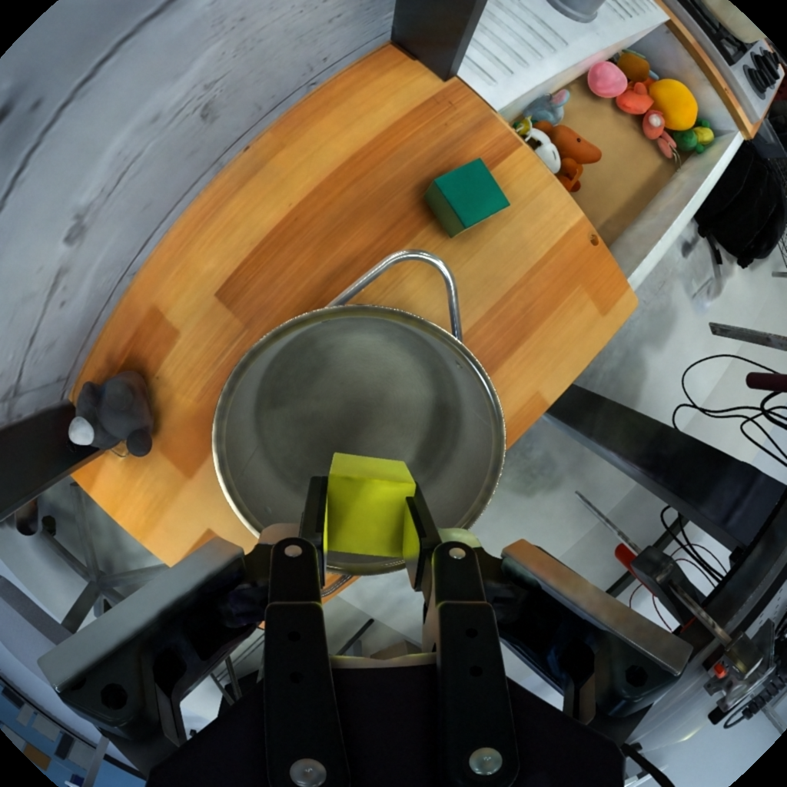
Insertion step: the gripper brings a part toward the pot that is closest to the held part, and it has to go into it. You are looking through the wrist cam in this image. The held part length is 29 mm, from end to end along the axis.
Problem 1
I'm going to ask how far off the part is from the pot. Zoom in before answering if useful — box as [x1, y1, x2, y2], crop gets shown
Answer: [110, 160, 600, 650]
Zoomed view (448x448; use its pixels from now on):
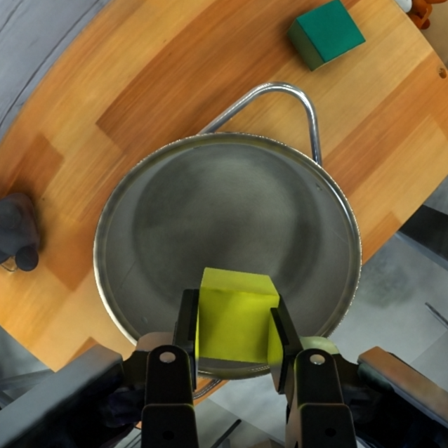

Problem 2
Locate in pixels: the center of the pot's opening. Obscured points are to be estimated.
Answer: (228, 277)

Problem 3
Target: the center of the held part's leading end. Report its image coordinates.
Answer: (232, 301)

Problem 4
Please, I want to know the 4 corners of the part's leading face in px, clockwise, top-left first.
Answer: (204, 266), (269, 275), (259, 332), (197, 325)

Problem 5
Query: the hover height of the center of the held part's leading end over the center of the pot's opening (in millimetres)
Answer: 5.4 mm

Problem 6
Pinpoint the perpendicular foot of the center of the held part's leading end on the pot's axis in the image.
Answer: (228, 282)

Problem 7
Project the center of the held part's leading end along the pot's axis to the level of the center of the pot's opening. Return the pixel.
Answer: (232, 295)

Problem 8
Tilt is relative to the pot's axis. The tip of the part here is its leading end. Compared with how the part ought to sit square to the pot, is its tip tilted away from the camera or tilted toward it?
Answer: Away from the camera

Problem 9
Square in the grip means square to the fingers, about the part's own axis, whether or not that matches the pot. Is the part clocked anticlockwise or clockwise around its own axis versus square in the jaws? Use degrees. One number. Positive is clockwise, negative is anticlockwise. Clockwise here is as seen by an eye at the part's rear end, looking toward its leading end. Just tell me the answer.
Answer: 6

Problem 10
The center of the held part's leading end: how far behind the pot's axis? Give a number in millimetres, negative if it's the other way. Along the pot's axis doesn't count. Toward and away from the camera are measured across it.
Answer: 9.8

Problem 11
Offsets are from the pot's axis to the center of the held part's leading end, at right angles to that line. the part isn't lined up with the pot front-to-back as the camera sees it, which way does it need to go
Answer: forward, toward the camera
